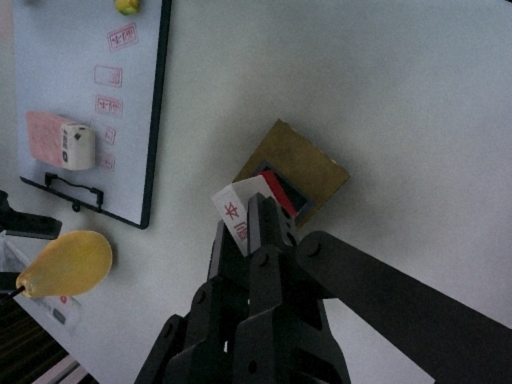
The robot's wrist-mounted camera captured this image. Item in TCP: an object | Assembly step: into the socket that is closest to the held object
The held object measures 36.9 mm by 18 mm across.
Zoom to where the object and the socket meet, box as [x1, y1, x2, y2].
[200, 130, 330, 260]
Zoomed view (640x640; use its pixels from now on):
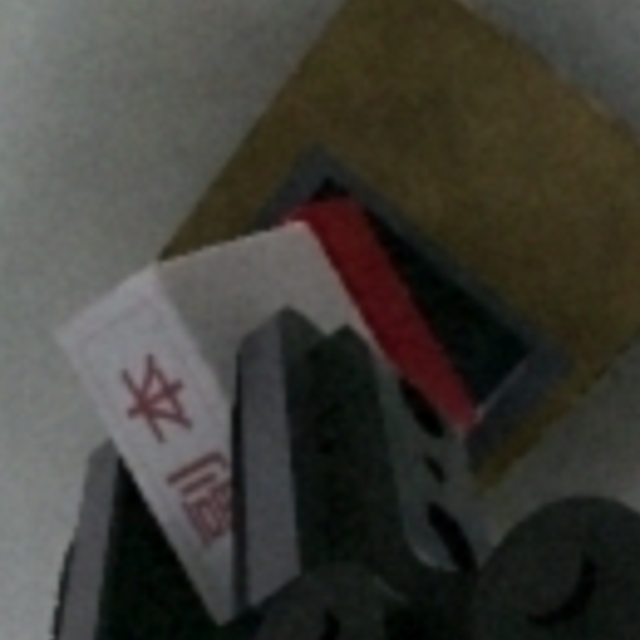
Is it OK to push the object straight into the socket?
No. Twist the object 19° counterclockwise, as seen from its back end. Then push it straight in.
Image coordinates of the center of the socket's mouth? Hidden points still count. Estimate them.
(385, 318)
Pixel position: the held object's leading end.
(364, 335)
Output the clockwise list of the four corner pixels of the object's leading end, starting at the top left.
(254, 256), (352, 195), (481, 418), (376, 471)
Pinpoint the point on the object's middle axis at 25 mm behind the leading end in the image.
(311, 368)
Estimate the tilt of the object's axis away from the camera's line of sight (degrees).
18
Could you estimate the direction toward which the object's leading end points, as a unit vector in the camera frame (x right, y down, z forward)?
[0.34, -0.14, 0.93]
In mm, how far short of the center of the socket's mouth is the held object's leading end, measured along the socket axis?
Hard to tell at this size: about 0 to 19 mm. A closer look would help.
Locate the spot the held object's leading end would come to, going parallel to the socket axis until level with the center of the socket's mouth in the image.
(383, 320)
